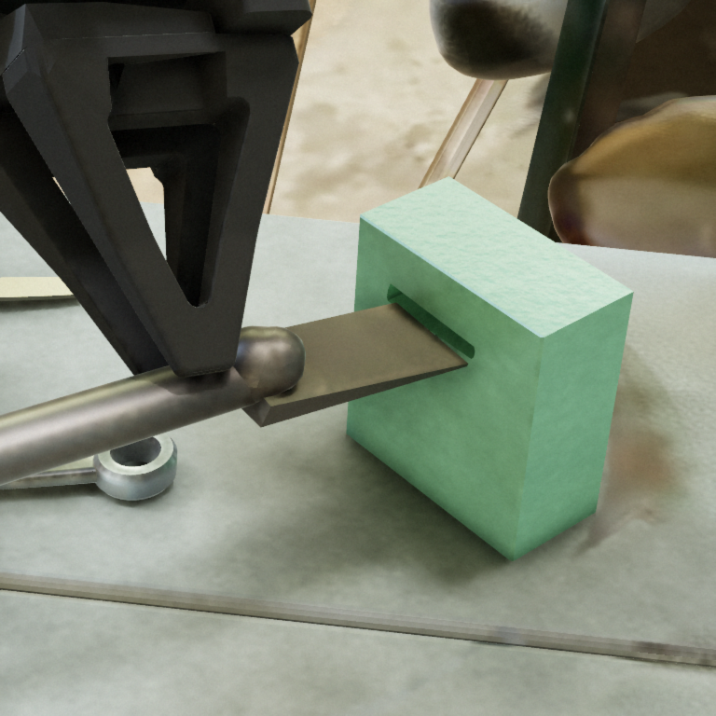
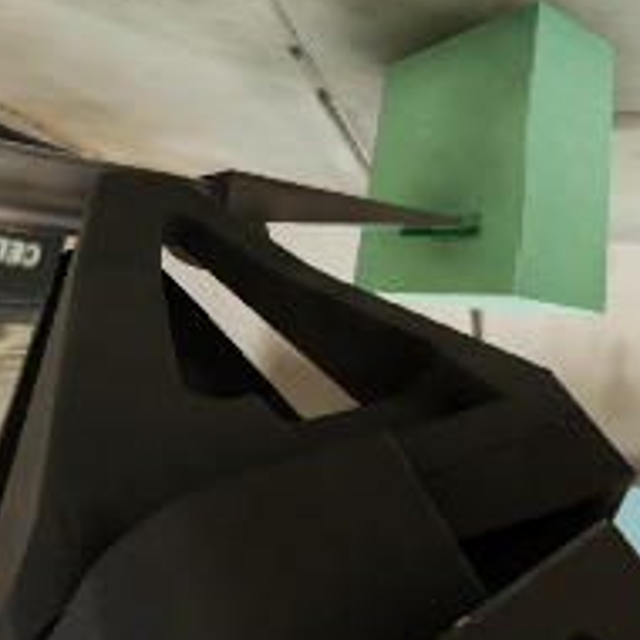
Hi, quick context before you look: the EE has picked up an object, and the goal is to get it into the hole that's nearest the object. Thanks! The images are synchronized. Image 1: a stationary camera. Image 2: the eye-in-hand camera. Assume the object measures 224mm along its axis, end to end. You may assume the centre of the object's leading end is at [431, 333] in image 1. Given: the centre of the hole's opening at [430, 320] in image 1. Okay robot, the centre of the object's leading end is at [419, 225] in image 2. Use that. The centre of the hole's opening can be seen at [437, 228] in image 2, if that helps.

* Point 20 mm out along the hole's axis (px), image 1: [372, 348]
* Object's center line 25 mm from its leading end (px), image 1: [353, 356]
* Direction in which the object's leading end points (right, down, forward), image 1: [0.80, -0.24, 0.55]
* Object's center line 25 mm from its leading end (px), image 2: [341, 214]
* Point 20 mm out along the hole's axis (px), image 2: [374, 212]
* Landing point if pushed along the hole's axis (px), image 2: [428, 227]
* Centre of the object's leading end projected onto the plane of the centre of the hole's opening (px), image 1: [440, 329]
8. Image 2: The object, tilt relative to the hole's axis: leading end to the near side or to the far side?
Far side
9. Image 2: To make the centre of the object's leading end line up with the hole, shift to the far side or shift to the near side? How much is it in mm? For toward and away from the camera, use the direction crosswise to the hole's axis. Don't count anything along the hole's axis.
4 mm to the near side
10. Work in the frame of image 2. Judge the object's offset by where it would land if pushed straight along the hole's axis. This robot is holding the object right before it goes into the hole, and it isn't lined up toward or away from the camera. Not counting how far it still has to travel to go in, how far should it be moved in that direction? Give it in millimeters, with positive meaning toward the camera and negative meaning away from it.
+4 mm
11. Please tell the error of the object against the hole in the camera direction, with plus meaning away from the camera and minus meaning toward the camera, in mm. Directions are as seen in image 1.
-2 mm
